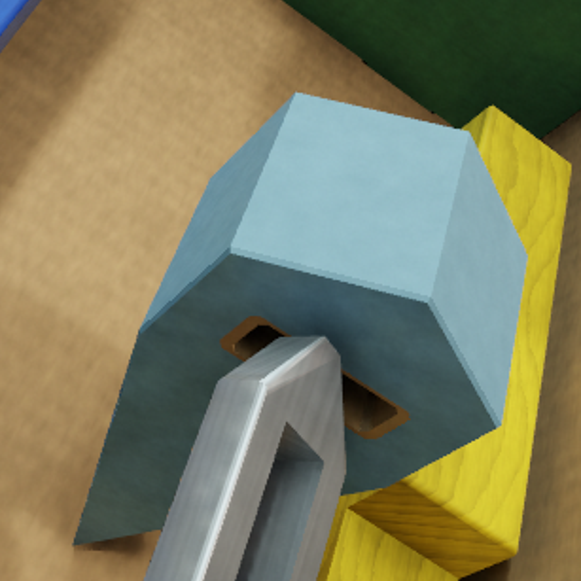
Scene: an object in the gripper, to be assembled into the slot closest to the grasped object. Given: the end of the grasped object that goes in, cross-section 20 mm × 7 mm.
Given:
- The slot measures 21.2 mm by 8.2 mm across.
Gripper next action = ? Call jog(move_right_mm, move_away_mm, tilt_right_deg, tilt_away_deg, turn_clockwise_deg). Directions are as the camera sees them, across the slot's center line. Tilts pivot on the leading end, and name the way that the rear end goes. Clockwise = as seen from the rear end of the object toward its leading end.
jog(1.8, 9.1, 0, -8, -29)
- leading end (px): [310, 343]
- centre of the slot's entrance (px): [314, 379]
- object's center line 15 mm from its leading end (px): [272, 462]
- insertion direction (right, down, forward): [0.25, -0.63, 0.73]
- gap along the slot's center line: 1.6 mm
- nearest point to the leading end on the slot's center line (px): [311, 390]
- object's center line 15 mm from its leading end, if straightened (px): [275, 453]
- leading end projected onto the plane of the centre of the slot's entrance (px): [314, 332]
